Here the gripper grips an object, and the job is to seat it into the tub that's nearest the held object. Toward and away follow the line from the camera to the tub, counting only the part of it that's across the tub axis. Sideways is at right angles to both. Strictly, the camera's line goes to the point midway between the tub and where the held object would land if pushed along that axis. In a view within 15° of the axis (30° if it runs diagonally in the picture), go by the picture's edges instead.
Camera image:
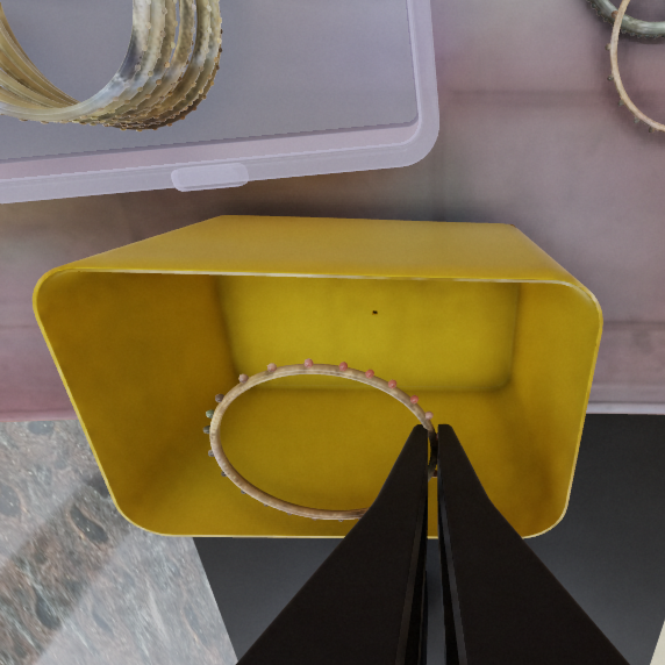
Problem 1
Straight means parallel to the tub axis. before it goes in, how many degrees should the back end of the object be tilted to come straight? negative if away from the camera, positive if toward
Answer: +7°
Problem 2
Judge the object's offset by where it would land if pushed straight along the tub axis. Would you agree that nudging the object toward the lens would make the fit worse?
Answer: No
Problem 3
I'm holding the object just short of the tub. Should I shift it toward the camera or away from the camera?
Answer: I should shift it toward the camera.
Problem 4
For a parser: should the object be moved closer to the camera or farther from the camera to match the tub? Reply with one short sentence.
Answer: It should be moved closer to the camera.
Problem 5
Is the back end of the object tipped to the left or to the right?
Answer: right
